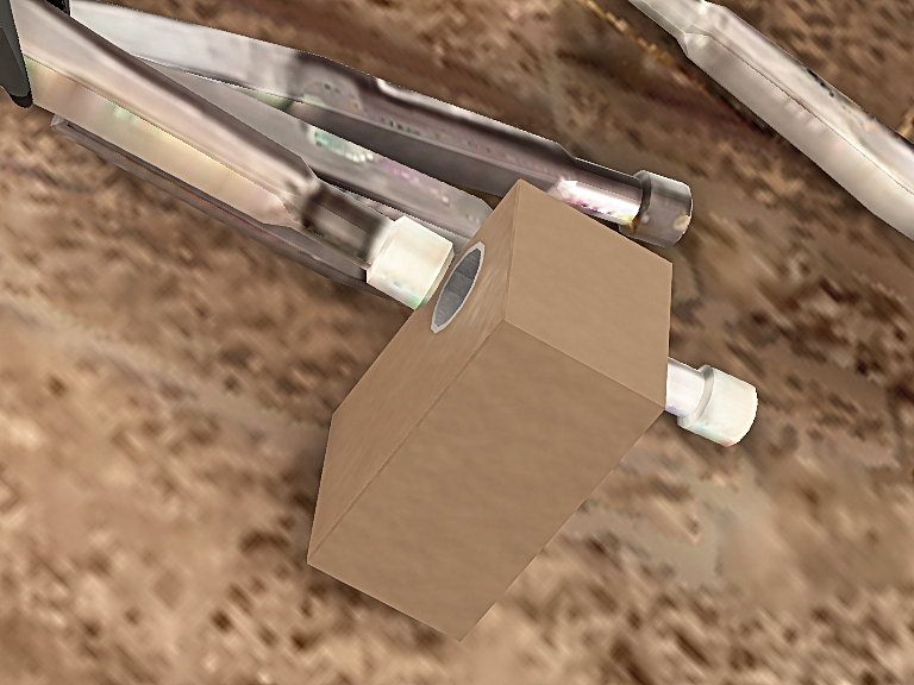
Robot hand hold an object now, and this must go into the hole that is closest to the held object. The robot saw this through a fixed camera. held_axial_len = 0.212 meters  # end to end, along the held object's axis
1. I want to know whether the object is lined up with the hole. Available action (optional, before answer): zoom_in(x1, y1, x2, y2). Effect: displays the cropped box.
zoom_in(210, 80, 580, 450)
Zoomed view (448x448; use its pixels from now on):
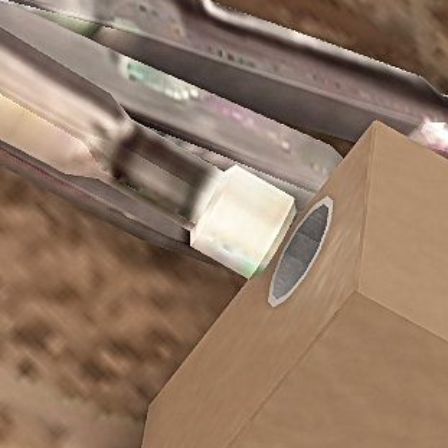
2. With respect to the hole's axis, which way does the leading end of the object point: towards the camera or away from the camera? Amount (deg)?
Towards, 10.8°
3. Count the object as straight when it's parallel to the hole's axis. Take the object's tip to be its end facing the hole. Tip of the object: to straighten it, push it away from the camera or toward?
Away
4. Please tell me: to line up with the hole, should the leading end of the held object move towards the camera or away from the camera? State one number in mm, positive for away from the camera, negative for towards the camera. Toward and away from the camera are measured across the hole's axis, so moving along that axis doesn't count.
-11.7
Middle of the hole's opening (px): (300, 251)
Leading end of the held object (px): (278, 242)
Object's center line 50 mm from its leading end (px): (74, 126)
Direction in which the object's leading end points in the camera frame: [0.87, 0.49, 0.08]
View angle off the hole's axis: 75.0°
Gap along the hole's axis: 2.1 mm
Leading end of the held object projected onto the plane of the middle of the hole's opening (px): (287, 246)
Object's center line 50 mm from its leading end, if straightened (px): (76, 132)
